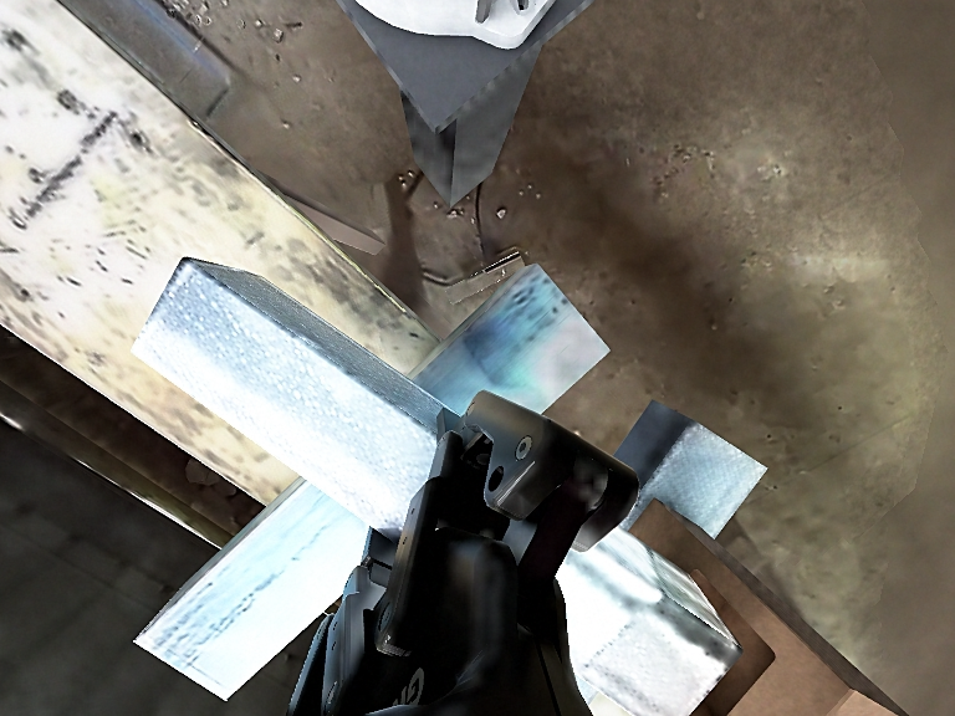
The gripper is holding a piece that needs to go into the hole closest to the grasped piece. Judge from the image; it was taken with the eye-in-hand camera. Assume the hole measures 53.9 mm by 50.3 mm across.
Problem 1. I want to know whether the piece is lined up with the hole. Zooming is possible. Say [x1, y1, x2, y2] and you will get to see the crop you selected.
[320, 156, 880, 716]
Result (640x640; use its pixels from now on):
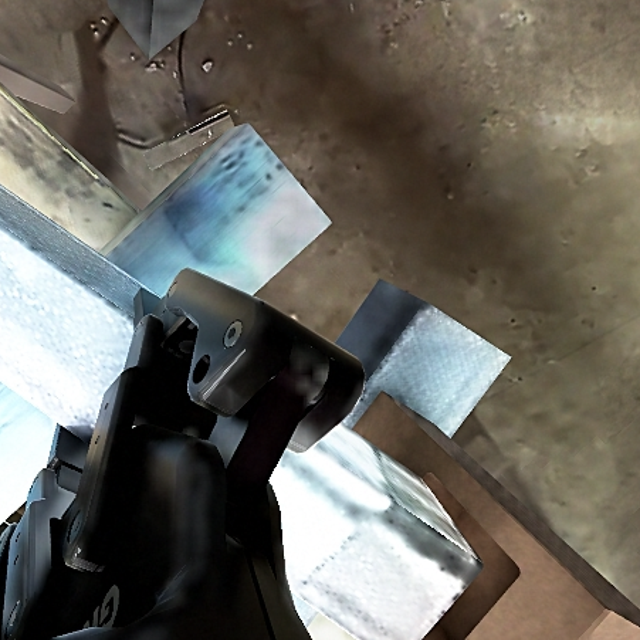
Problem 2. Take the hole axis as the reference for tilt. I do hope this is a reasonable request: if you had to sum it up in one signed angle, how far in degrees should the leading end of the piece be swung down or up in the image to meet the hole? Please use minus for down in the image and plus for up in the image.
+6°
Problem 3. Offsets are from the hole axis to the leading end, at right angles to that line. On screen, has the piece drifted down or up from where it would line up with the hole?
Down
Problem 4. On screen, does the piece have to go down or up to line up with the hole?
Up
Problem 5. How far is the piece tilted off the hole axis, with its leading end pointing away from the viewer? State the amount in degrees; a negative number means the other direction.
-11
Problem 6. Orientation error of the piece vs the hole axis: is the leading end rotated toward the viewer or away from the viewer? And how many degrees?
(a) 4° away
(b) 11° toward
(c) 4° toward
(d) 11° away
b
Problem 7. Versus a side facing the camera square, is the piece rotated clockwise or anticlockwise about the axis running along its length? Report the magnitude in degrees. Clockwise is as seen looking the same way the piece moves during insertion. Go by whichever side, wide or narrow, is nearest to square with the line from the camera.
25° clockwise
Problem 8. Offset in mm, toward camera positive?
1.4 mm
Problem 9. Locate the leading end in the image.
(408, 560)
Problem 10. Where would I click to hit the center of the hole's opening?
(431, 559)
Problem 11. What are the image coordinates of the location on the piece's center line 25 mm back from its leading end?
(358, 525)
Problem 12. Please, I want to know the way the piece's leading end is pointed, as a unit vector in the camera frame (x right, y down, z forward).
[0.82, 0.57, -0.04]
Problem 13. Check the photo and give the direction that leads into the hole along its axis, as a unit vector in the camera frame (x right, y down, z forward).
[0.82, 0.54, 0.18]
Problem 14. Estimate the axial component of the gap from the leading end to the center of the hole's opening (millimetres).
14.5
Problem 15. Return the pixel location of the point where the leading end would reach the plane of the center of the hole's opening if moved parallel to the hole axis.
(432, 573)
